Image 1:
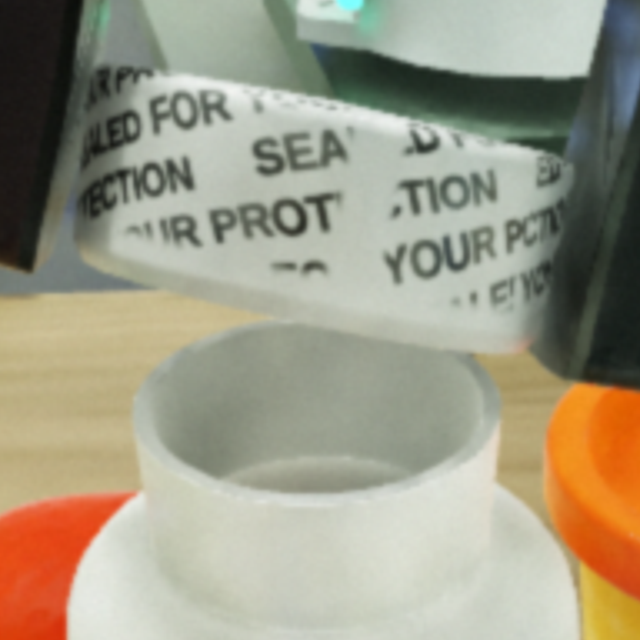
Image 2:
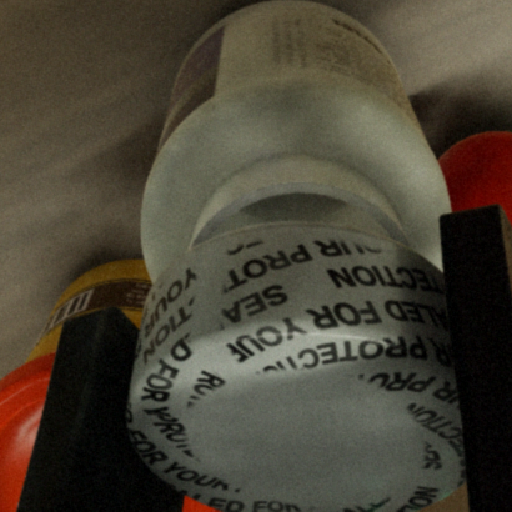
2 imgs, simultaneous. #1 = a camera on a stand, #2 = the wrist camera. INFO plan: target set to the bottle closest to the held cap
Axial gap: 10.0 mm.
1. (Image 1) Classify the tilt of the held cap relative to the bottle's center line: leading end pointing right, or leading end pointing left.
Left

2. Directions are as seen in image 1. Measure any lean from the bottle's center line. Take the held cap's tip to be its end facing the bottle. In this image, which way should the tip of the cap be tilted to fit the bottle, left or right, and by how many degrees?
Right, 12 degrees

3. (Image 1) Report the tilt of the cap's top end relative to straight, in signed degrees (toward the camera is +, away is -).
-23°

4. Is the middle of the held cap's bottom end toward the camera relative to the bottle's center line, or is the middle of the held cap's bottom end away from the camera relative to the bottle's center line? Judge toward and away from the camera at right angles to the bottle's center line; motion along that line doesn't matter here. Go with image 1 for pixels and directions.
Toward
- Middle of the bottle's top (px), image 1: [316, 401]
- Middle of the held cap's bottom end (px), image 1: [304, 308]
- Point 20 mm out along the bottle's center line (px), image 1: [311, 188]
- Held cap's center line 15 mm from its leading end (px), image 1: [338, 128]
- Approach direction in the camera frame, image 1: [0.02, 0.89, 0.46]
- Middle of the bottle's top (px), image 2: [300, 296]
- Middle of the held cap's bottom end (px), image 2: [302, 319]
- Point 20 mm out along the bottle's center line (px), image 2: [305, 377]
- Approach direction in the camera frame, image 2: [0.03, -0.23, 0.97]
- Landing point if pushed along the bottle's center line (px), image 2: [300, 282]
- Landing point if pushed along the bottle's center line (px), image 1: [307, 412]
